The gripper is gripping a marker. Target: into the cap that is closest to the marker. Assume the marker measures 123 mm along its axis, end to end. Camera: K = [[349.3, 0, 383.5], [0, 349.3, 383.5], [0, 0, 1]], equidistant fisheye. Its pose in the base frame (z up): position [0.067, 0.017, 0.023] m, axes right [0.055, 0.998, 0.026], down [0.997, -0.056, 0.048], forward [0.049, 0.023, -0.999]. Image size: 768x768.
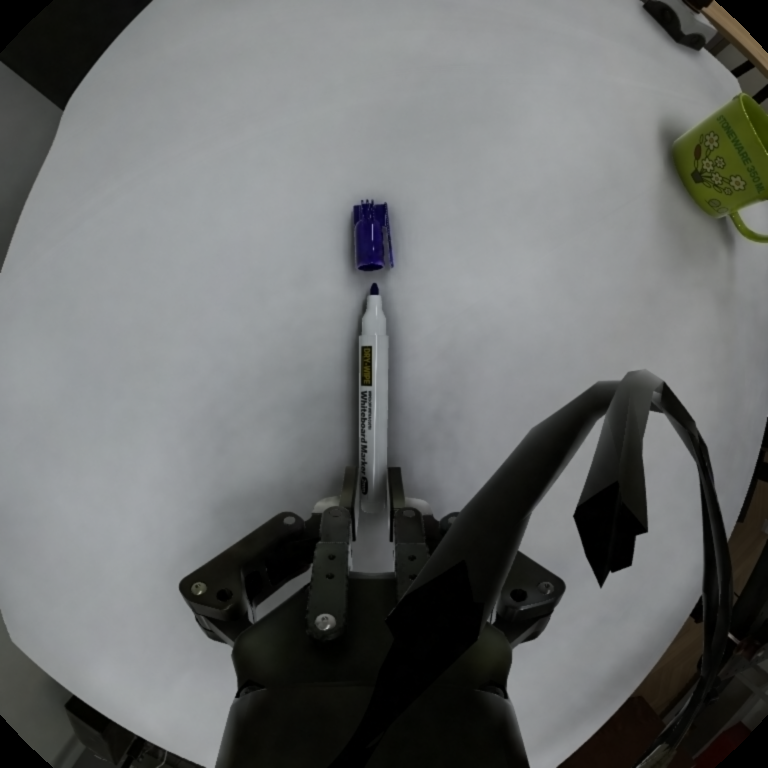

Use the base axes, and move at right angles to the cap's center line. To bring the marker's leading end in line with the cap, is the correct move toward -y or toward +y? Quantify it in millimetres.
-y, 2 mm

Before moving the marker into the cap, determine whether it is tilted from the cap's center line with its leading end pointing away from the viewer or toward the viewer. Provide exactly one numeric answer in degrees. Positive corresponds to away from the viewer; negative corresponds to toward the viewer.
0

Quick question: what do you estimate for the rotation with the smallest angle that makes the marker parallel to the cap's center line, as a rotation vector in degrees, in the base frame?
[0, 0, 4]

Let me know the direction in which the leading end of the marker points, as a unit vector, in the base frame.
[-1.00, 0.06, 0.00]

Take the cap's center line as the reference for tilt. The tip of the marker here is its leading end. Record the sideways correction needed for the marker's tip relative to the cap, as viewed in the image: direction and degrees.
Left, 4°

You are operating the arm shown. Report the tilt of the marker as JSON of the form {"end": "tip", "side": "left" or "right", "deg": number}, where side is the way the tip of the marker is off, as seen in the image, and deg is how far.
{"end": "tip", "side": "right", "deg": 4}

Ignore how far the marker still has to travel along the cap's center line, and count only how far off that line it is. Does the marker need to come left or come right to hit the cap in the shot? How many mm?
Left, 2 mm

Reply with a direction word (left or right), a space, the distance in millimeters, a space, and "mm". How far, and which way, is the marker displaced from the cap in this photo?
right 2 mm

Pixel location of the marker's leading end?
(374, 282)

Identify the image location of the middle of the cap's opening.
(370, 267)

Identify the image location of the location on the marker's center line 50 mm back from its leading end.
(373, 377)

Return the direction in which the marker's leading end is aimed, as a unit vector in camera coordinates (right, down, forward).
[0.01, -1.00, -0.04]

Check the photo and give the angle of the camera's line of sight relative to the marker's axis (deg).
76 degrees

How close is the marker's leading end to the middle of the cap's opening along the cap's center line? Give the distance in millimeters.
9 mm

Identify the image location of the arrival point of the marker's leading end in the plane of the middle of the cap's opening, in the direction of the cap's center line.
(373, 267)

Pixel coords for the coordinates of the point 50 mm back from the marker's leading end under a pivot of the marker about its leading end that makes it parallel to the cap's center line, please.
(379, 377)

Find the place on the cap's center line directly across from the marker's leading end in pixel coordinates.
(371, 282)

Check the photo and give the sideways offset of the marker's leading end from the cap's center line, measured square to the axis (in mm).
2 mm
